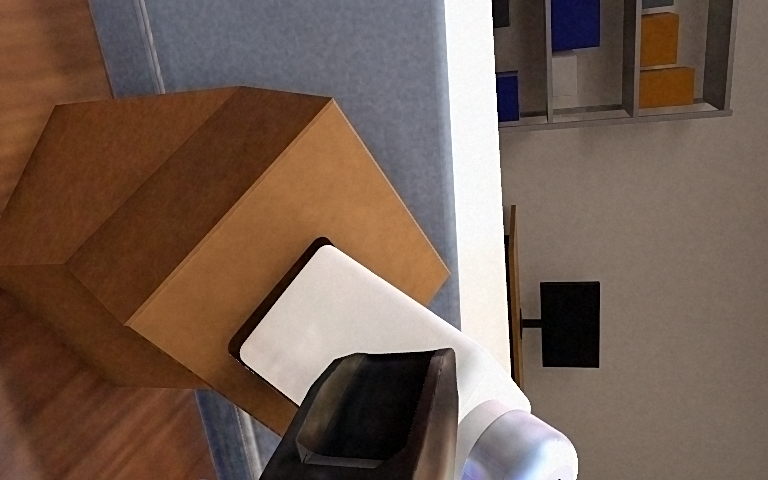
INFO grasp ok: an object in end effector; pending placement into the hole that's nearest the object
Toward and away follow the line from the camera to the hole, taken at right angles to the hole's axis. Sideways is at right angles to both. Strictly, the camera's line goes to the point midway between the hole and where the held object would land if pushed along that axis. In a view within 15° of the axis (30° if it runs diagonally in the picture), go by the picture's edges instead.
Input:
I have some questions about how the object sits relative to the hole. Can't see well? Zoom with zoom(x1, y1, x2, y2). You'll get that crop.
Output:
zoom(160, 20, 620, 480)
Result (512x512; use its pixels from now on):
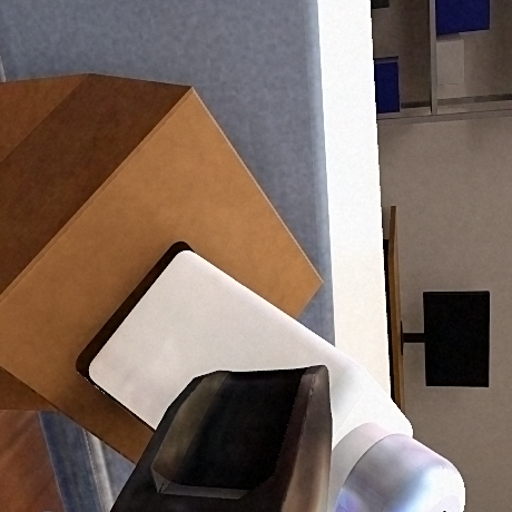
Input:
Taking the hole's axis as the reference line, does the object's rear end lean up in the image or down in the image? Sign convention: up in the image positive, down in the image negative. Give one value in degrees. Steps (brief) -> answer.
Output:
Leading end at (175, 341)
50 mm back along its center line: (323, 448)
If it were straight, that would be at (330, 435)
The difference has a component of 15.2 px down in the image
At about 5.47 px/mm, that's 15.2 / 5.47 = 2.8 mm
Its rear end leans asin(2.8 / 50) = 3° that way, so its leading end points up in the image
=> -3
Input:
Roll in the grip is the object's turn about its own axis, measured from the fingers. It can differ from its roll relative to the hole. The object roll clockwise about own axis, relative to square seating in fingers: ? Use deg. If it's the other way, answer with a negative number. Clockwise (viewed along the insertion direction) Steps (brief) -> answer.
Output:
Across its leading end, its midline runs from (129, 400) to (220, 284)
Square in the fingers, that would run from (124, 396) to (223, 288)
So it's rolled about 6° counterclockwise
=> -6
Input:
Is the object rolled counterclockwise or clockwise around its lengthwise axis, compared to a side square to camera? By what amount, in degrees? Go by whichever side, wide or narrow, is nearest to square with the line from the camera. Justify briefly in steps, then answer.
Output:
Across its leading end, its midline runs from (129, 400) to (220, 284)
Square to the camera, that would run from (131, 401) to (218, 282)
So it's rolled about 2° clockwise
=> clockwise, 2°
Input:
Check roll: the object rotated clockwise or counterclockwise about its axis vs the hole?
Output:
counterclockwise
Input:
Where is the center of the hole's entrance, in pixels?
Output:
(172, 342)
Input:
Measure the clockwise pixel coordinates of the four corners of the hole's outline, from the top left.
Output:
(180, 234), (255, 323), (165, 442), (68, 366)
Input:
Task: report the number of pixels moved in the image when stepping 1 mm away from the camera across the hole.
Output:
3.1
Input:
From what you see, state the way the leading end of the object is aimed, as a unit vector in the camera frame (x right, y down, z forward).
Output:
[-0.63, -0.30, 0.72]
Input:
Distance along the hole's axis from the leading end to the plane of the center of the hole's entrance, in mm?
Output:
1.0 mm
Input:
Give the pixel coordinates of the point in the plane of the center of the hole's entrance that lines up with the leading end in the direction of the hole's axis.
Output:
(173, 339)
